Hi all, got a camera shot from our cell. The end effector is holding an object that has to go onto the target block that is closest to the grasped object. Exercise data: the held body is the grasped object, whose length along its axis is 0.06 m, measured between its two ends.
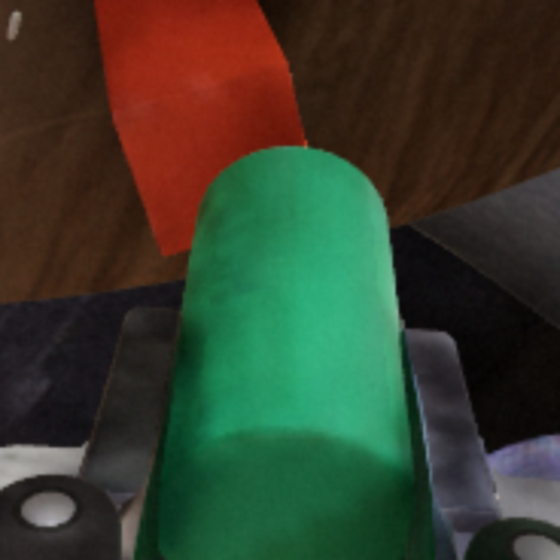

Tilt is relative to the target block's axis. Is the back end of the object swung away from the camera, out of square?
No

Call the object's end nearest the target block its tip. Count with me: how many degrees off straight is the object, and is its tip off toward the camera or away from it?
4.1 degrees, away from the camera.

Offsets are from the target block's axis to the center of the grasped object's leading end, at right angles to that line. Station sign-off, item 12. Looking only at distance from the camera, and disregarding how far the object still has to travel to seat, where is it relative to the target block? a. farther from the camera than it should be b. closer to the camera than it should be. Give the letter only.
a

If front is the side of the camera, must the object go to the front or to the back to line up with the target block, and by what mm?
To the front, 4 mm.

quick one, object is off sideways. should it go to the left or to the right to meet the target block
to the left

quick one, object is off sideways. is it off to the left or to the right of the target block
to the right

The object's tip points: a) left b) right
b

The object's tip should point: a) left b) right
a
